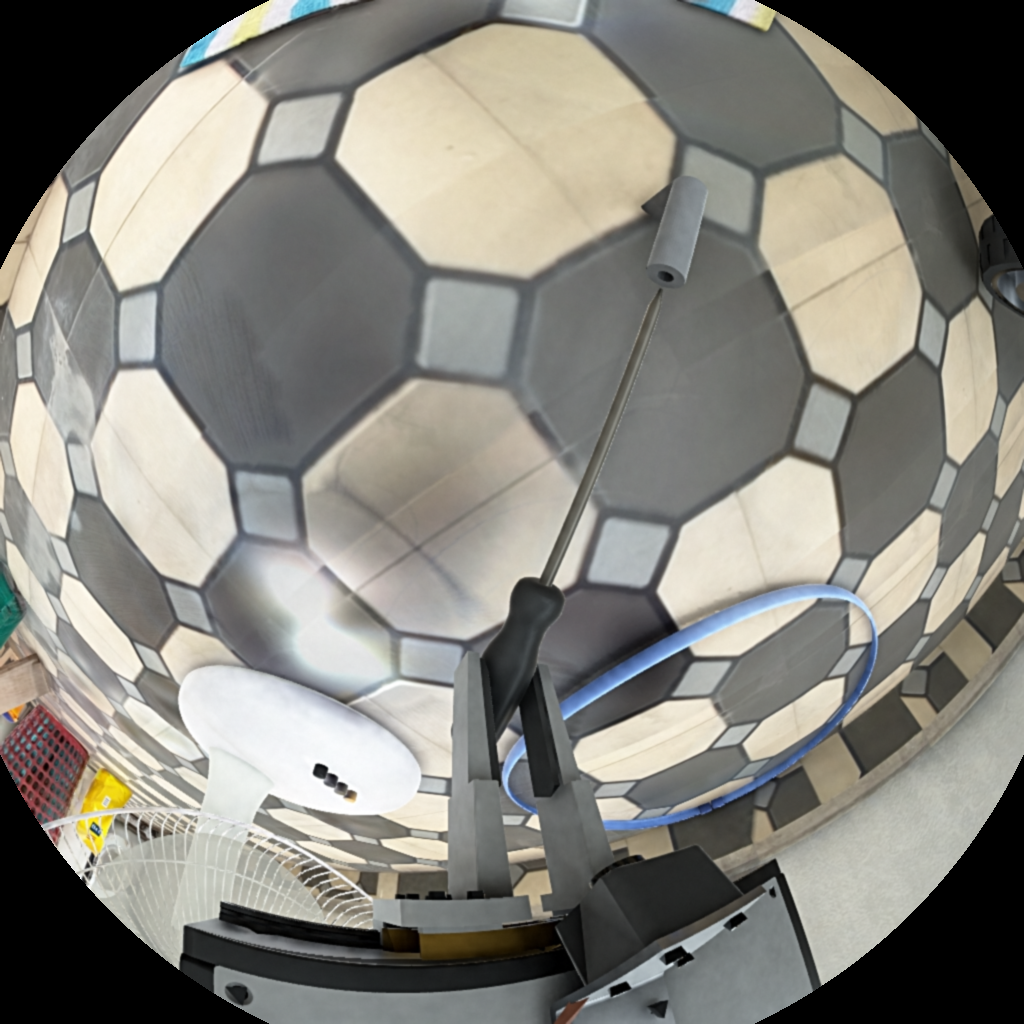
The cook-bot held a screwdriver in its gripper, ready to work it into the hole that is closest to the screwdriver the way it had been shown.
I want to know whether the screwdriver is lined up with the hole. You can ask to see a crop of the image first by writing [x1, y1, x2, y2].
[590, 220, 720, 350]
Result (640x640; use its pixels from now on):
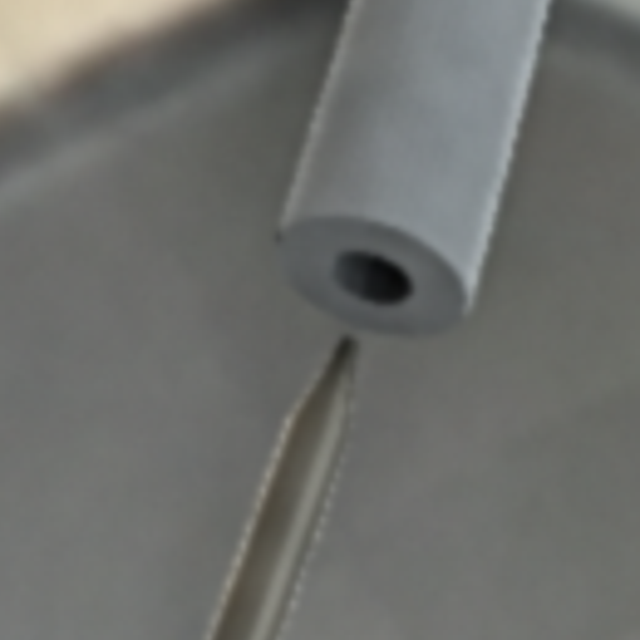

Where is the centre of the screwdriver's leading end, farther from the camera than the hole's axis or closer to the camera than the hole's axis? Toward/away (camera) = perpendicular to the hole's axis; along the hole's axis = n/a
farther

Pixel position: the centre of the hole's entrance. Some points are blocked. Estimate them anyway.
(371, 278)

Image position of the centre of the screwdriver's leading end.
(349, 342)

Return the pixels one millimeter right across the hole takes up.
15.1

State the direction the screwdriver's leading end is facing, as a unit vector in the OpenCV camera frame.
[0.37, -0.92, -0.12]

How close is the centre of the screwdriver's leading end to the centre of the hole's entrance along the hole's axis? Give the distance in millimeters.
2.4 mm

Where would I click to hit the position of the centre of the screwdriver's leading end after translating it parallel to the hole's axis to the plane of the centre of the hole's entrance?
(357, 316)
